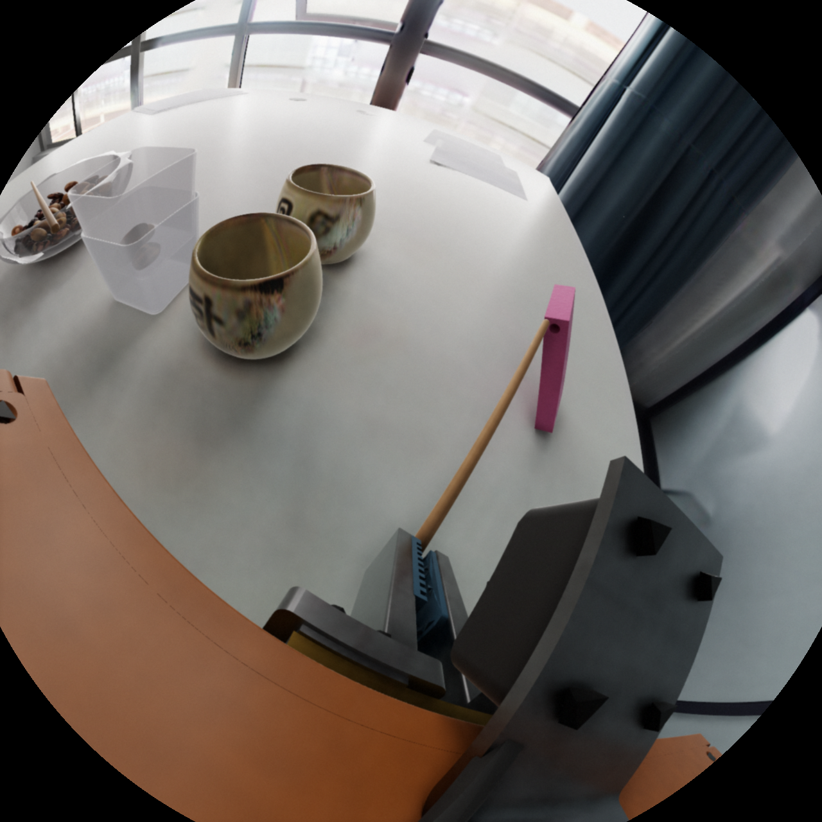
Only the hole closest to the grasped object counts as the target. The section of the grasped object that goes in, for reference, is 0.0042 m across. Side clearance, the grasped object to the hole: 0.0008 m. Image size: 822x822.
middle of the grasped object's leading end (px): [546, 320]
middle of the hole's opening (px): [554, 328]
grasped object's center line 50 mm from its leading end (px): [507, 397]
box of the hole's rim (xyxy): [549, 323, 560, 333]
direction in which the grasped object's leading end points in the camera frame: [0.54, -0.79, 0.27]
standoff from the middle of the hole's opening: 4.6 mm
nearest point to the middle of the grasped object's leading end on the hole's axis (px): [553, 333]
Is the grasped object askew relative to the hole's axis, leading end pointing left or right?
right
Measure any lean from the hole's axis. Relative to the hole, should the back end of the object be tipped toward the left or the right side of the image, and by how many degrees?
Toward the right side, 7 degrees
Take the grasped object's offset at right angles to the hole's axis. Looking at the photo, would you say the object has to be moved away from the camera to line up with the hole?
Yes
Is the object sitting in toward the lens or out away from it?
in
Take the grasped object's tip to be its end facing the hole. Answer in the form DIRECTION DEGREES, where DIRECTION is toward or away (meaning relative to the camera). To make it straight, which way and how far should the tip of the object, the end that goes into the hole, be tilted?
away 16
